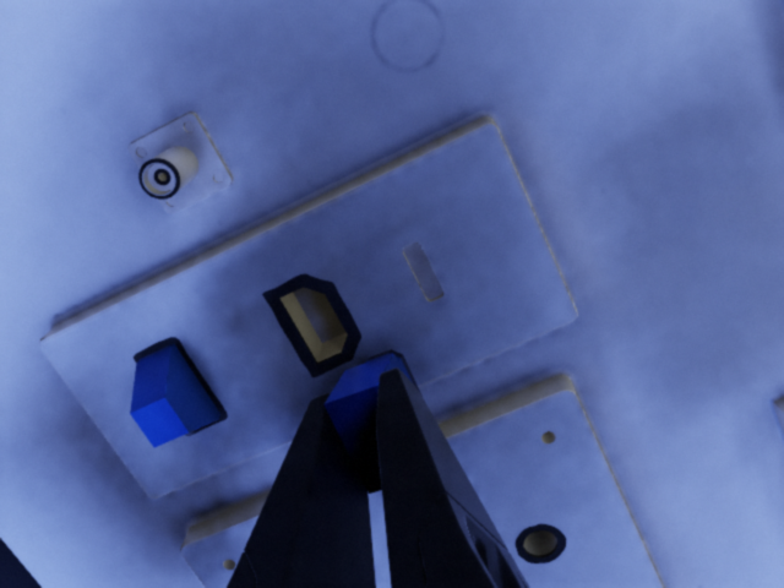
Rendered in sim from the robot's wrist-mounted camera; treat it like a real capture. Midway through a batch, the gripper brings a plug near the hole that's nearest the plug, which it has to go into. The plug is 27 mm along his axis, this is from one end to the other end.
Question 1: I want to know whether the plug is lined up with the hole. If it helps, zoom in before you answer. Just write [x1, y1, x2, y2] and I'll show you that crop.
[270, 150, 670, 550]
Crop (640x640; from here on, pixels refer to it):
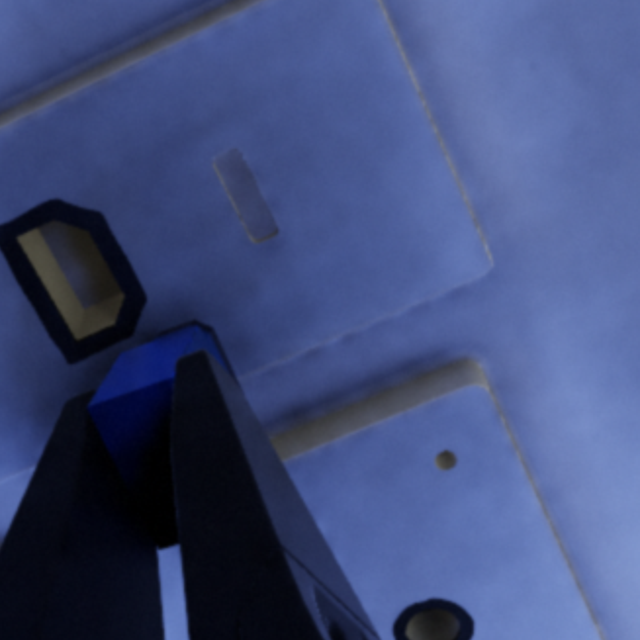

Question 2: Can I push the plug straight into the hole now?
No. Swing the plug's rear end 11.1 deg right, pivoting on its leading end. Shift the plug 20.5 mm left and 10.1 mm towards the camera. Then slide it straight in.
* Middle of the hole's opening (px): (75, 280)
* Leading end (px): (206, 374)
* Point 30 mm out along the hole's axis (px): (47, 380)
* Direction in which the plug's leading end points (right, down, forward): [0.20, -0.31, 0.93]
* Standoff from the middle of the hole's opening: 4.4 mm
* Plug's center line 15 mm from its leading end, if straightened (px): (205, 428)
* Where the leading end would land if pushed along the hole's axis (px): (206, 360)
